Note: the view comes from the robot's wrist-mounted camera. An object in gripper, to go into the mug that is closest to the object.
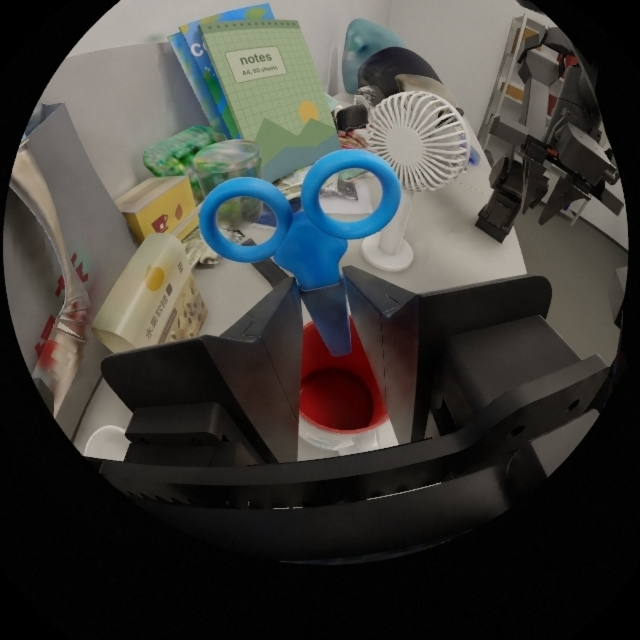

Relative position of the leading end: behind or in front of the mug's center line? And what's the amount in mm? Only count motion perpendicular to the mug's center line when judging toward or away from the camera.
Behind, 9.7 mm
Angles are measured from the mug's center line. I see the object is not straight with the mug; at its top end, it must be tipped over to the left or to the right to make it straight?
It must be tipped to the right.
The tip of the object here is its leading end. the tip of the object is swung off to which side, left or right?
right
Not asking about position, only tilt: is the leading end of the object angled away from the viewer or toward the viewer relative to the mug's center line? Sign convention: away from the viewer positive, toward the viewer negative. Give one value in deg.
7
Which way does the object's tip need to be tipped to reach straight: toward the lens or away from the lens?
Toward the lens, by 7°.
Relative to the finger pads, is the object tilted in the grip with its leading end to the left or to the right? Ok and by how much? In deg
Right, 2°
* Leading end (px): (341, 352)
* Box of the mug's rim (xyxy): [283, 316, 405, 430]
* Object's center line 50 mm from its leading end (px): (329, 310)
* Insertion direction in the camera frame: [-0.05, 0.54, 0.84]
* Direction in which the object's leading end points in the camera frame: [0.19, 0.50, 0.85]
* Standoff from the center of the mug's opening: 0.6 mm
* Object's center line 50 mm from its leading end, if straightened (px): (354, 306)
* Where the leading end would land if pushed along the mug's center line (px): (341, 352)
